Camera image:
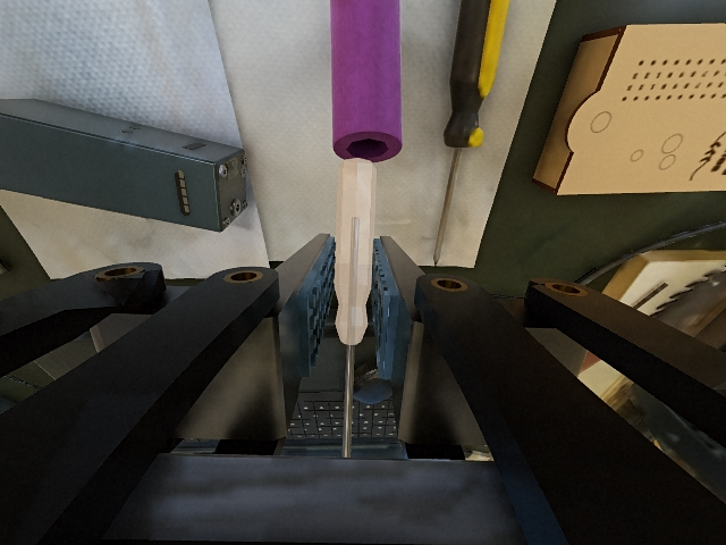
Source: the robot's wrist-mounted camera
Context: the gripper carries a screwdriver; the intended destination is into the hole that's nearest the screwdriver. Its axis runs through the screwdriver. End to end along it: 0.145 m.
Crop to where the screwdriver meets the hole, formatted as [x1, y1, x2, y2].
[270, 110, 490, 330]
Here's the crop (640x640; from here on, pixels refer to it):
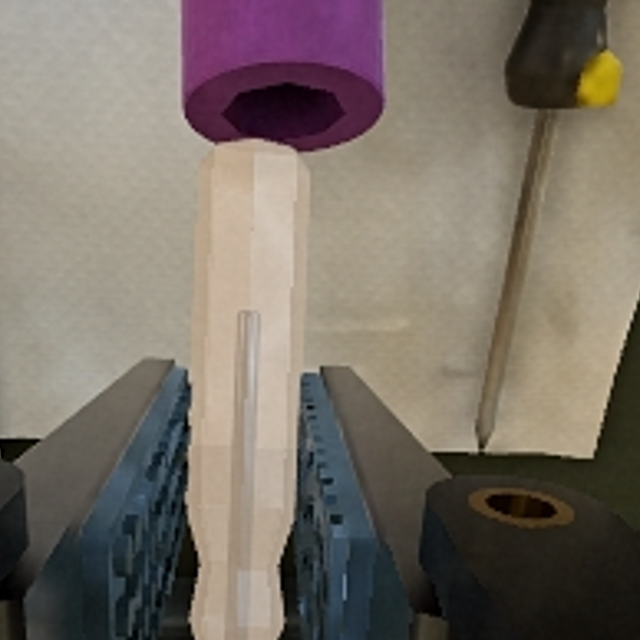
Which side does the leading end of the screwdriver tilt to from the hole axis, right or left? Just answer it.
Right
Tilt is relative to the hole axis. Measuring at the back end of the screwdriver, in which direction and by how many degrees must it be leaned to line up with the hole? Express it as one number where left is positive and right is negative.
-3°
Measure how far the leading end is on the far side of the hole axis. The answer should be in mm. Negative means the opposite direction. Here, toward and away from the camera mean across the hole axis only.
-2.7
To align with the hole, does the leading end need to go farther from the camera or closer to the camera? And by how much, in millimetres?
2.7 mm farther
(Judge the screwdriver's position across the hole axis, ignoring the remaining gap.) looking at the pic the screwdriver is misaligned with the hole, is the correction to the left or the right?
to the right
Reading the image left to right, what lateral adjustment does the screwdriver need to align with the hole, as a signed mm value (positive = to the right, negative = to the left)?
+4.2 mm
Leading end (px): (255, 158)
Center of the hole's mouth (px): (283, 113)
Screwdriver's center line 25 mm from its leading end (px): (248, 332)
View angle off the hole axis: 65 deg
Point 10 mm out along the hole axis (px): (284, 182)
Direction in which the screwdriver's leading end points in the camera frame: [0.04, -1.00, 0.01]
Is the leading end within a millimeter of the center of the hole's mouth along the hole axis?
No
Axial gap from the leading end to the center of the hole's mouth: 7.5 mm
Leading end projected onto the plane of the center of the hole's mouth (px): (254, 105)
